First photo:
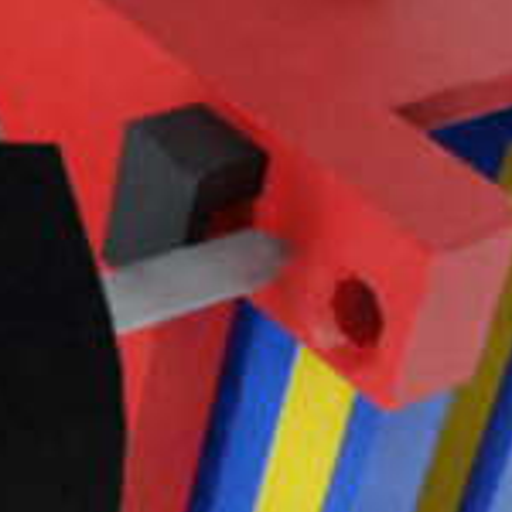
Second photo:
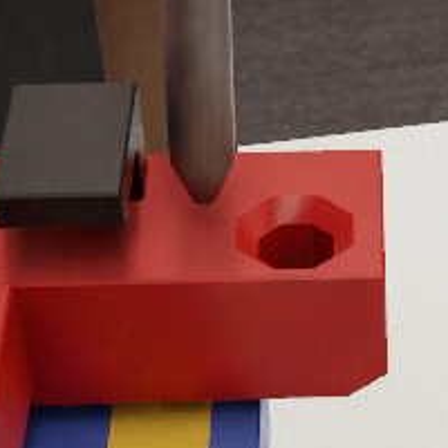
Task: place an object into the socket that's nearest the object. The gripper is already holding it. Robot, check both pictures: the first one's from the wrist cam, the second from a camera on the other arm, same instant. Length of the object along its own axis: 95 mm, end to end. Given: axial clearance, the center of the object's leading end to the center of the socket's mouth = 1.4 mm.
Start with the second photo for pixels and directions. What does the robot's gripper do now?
Swing the object's rear end 3° left and 3° closer to the camera, pivoting on its leading end. Shift the object 8.5 mm right and 4.2 mm closer to the camera. Then guide it straight in.

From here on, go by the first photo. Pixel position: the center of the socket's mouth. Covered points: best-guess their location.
x=343, y=316

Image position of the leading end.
x=285, y=248

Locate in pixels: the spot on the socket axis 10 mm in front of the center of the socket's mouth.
x=272, y=342

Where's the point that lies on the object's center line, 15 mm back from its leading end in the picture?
x=182, y=281

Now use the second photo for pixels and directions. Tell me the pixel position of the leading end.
x=204, y=200

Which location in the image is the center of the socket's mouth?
x=294, y=231

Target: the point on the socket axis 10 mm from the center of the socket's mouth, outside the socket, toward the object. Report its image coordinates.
x=289, y=148

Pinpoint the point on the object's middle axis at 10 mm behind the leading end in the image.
x=200, y=113

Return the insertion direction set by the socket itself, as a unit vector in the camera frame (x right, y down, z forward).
[-0.01, 0.74, 0.67]

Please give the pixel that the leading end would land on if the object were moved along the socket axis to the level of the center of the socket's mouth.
x=205, y=211

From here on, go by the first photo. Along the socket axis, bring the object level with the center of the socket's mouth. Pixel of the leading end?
x=294, y=245
